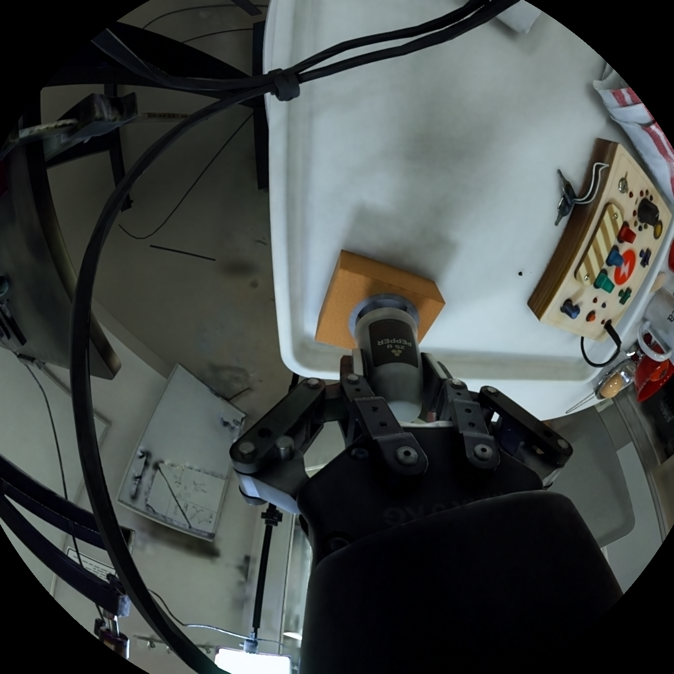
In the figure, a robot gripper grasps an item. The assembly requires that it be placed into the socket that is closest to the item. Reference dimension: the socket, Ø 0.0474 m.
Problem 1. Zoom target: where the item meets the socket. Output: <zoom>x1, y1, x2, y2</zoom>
<zoom>290, 250, 520, 480</zoom>
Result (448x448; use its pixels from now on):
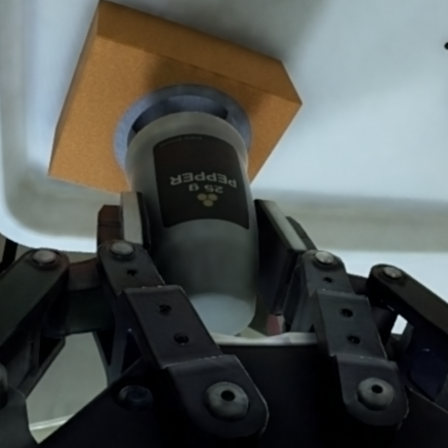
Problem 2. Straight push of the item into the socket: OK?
No. Shift the item 7 mm to the far side. Then push it straight in.
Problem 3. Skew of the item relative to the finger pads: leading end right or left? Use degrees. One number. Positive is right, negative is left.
-0.4
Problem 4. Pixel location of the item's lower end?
(185, 161)
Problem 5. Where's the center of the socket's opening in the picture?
(183, 143)
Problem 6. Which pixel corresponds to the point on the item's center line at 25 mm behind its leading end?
(192, 208)
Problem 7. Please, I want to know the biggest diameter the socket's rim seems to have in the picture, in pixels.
113
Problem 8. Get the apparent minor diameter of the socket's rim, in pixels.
89
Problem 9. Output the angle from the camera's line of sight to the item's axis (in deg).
40.4
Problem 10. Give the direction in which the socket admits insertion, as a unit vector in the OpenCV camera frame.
[0.05, -0.65, 0.76]
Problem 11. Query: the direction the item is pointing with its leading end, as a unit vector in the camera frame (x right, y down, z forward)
[0.05, -0.65, 0.76]
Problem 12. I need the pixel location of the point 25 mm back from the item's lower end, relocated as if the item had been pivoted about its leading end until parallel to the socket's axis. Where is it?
(192, 208)
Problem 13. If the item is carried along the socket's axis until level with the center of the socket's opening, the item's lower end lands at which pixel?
(181, 130)
